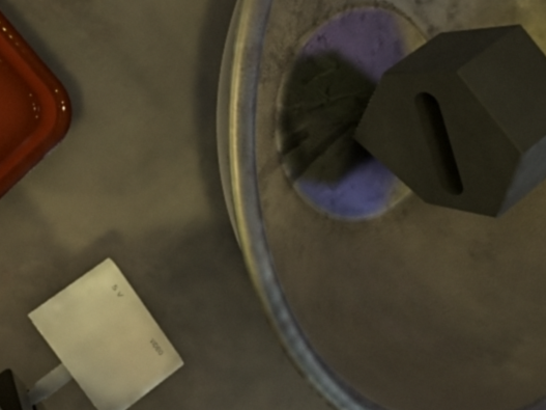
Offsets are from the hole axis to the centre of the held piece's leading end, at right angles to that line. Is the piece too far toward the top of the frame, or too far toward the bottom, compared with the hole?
Too far toward the top
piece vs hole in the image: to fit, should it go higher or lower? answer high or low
low
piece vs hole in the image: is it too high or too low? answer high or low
high
